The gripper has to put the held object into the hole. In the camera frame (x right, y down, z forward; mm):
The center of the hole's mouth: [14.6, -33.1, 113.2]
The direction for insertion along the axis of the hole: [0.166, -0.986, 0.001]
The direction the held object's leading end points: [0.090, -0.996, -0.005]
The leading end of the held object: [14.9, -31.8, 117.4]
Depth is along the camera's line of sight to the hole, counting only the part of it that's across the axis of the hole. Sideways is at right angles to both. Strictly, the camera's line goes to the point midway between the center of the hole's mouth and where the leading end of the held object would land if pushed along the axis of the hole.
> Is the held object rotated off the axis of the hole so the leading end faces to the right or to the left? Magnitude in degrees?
Left, 4 deg
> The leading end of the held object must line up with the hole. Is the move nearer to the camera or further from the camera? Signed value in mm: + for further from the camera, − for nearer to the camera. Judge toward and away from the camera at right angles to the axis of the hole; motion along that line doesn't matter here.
-4
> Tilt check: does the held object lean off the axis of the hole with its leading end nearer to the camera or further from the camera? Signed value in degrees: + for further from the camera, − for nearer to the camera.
-1
